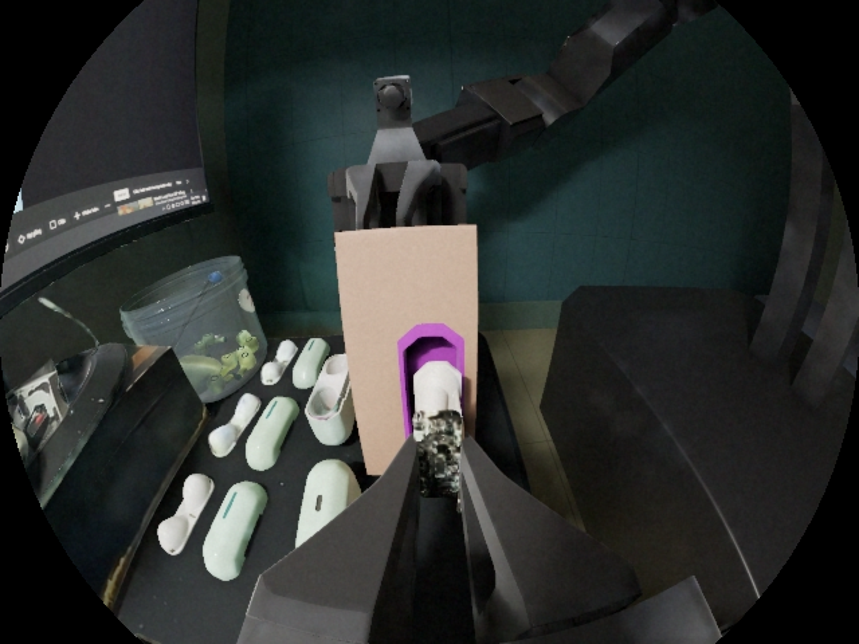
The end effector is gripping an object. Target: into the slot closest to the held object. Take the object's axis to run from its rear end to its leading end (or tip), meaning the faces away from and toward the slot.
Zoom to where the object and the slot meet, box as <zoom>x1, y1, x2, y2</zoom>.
<zoom>330, 290, 540, 500</zoom>
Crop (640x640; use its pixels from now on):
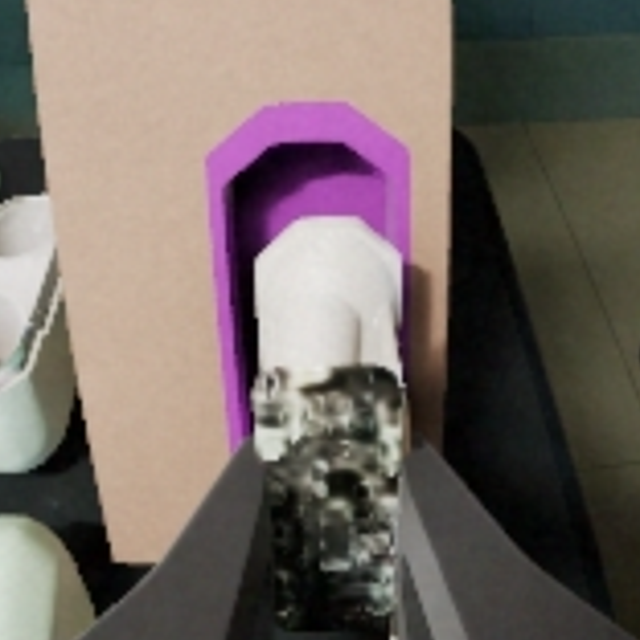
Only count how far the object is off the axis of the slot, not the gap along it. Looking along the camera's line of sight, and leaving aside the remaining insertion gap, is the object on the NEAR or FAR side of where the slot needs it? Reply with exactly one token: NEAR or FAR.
FAR
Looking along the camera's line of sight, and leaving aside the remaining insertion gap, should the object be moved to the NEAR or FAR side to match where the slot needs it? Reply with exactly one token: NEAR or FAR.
NEAR
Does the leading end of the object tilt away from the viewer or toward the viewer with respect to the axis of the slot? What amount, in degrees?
Toward, 5°
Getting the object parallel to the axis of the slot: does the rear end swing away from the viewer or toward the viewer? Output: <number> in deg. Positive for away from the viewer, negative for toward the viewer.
-5
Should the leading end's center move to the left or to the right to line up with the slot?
Left
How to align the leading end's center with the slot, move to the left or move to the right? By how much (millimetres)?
Left, 1.8 mm
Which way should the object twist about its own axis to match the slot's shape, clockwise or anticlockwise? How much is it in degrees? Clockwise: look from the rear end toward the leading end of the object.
Anticlockwise, 1°
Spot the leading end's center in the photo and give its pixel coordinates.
[330, 400]
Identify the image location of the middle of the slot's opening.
[314, 348]
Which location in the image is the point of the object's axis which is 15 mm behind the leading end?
[333, 477]
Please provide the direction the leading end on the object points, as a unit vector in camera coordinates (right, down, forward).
[0.00, -0.34, 0.94]
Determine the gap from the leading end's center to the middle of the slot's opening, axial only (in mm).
8.5 mm
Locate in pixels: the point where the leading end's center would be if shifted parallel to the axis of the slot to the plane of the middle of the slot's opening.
[328, 367]
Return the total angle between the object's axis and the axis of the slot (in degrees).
5°
